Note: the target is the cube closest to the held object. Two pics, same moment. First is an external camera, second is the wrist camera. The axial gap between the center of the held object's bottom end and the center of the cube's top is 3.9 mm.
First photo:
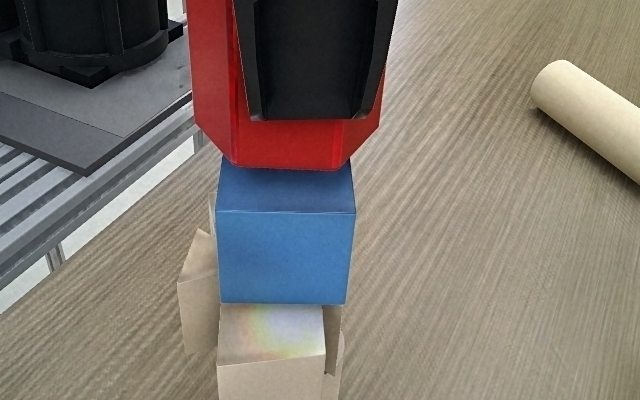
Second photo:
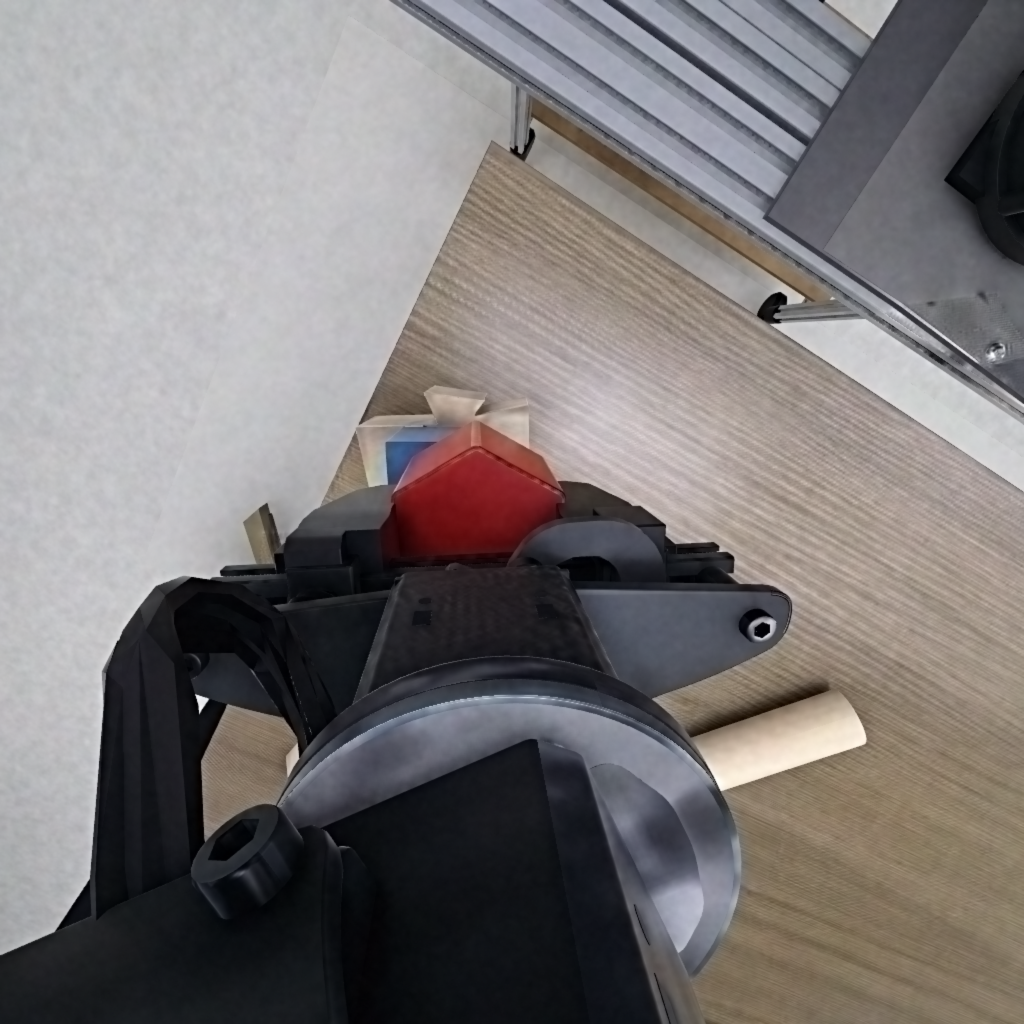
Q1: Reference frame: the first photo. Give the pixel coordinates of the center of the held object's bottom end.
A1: (287, 125)

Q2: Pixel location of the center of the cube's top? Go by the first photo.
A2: (286, 170)

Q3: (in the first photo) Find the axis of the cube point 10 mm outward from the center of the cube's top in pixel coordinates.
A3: (287, 134)

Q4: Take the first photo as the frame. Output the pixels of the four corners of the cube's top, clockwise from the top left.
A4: (224, 131), (348, 135), (358, 214), (213, 211)

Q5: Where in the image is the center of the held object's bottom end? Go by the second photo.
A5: (477, 494)

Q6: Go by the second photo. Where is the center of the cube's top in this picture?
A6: (436, 490)

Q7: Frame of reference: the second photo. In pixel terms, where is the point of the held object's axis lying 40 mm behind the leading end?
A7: (478, 541)

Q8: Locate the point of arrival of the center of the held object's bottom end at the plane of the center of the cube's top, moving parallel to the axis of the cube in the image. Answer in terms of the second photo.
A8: (478, 490)

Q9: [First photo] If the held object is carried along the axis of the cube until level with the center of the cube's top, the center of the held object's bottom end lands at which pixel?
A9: (286, 138)

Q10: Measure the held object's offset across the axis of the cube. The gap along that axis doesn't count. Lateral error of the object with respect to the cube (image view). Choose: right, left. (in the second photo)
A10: Right

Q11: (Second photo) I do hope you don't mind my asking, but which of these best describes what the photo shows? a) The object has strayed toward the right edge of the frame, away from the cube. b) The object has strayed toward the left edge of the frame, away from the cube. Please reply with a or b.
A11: a

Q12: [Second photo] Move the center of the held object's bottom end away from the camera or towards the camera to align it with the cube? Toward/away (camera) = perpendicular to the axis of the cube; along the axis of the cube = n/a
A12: Away

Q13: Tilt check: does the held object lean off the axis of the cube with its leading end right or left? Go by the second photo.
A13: Left

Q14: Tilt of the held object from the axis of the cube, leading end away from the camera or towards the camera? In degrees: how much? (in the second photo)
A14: Away, 1°

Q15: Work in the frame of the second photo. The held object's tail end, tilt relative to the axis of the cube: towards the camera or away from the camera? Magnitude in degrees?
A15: Towards, 1°
